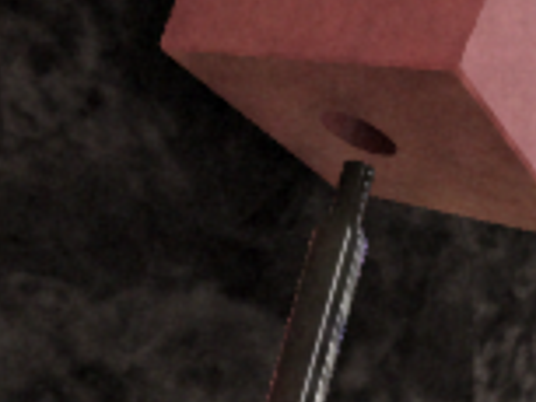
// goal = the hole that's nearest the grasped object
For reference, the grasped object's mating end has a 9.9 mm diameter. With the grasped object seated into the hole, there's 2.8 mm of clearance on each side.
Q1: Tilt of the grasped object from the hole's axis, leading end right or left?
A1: Left
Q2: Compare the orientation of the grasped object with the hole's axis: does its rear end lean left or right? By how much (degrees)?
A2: Right, 7°
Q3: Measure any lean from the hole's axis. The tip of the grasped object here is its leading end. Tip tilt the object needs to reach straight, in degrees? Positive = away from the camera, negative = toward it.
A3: -10°
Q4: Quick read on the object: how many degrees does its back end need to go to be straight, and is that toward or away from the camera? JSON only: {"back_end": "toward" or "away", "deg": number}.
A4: {"back_end": "away", "deg": 10}
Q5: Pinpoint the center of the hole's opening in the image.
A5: (357, 134)
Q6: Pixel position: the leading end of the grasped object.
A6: (359, 168)
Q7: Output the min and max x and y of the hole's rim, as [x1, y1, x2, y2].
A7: [318, 110, 397, 155]
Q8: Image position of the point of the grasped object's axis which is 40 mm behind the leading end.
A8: (300, 382)
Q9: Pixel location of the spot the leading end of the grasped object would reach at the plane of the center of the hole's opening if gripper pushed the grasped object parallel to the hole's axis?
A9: (372, 135)
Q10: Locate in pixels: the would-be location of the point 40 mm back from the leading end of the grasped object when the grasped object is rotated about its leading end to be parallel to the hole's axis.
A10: (274, 375)
